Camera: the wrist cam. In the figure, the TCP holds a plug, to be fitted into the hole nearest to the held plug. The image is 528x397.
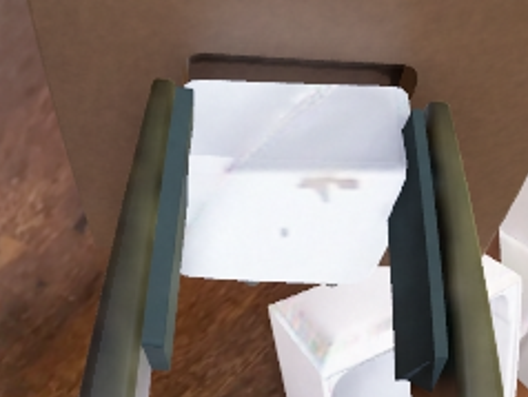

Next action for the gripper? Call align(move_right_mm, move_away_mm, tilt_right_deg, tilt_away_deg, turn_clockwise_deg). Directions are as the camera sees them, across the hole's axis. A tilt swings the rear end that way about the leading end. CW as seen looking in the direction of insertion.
align(0.6, -0.4, 0, -1, 1)

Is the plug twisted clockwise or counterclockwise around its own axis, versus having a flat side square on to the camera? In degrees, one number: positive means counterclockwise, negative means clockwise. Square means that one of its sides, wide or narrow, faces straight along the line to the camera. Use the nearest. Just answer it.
-1
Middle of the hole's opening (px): x=288, y=137
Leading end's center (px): x=285, y=148
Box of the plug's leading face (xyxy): [171, 72, 405, 205]
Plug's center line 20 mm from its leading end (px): x=282, y=227
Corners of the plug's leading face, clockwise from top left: x=171, y=72, x=405, y=81, x=375, y=205, x=188, y=198
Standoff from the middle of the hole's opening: 3 mm
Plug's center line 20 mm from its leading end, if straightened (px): x=281, y=226
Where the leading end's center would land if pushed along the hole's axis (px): x=285, y=138
